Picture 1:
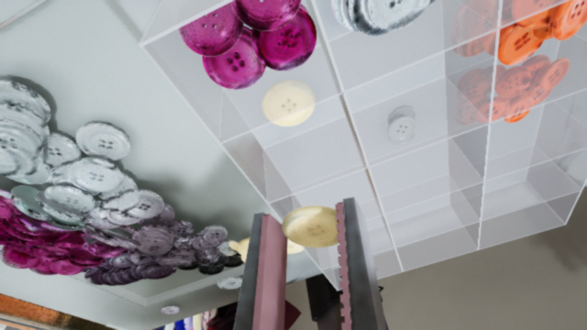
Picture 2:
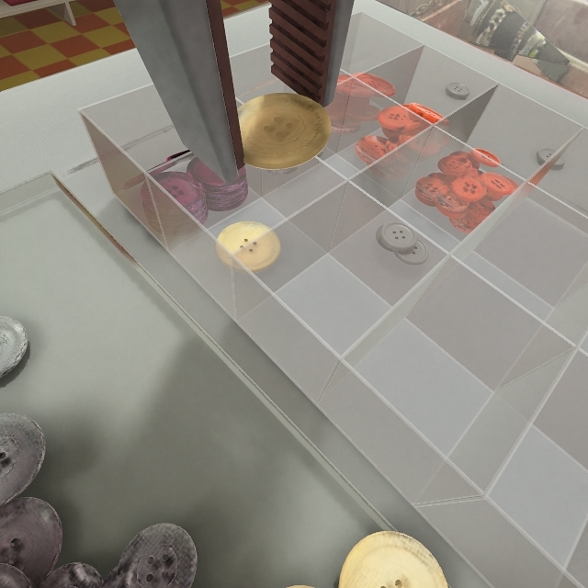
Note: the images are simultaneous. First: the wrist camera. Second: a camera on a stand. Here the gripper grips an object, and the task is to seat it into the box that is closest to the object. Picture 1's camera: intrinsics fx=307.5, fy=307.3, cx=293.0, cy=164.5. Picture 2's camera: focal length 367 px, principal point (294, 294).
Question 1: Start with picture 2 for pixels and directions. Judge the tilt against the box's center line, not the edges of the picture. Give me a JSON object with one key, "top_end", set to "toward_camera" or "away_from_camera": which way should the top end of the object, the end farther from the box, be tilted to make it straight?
{"top_end": "away_from_camera"}
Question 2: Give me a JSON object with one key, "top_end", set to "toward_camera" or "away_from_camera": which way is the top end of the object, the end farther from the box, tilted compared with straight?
{"top_end": "toward_camera"}
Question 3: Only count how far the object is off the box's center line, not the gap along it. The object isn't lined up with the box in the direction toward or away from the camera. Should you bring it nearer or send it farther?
Farther
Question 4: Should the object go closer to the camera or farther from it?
Farther
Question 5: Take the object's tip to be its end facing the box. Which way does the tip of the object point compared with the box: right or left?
Right
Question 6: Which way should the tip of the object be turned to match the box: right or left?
Left
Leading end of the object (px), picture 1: (315, 224)
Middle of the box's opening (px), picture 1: (300, 156)
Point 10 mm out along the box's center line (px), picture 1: (303, 171)
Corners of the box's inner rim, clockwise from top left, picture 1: (221, 143), (342, 93), (367, 167), (268, 202)
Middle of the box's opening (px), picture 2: (249, 176)
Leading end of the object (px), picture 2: (278, 134)
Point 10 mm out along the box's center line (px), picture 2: (249, 153)
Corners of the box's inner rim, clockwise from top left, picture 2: (147, 173), (263, 119), (346, 179), (231, 253)
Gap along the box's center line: 27.6 mm
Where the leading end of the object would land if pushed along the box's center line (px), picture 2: (273, 205)
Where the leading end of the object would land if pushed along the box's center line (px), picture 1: (306, 179)
